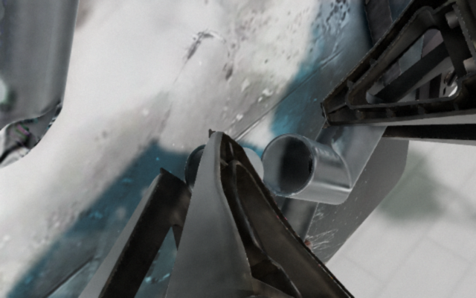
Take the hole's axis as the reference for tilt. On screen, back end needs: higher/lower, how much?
Higher, 5.9°

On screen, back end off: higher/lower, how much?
Lower, 5.9°

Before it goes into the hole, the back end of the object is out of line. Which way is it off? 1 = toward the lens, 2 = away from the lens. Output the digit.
1

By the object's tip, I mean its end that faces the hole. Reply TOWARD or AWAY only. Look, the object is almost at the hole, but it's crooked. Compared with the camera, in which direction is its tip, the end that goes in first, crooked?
AWAY

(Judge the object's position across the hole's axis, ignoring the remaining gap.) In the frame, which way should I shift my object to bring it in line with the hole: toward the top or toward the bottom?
top

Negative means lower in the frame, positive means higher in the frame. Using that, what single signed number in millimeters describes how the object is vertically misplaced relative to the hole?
-7.5 mm
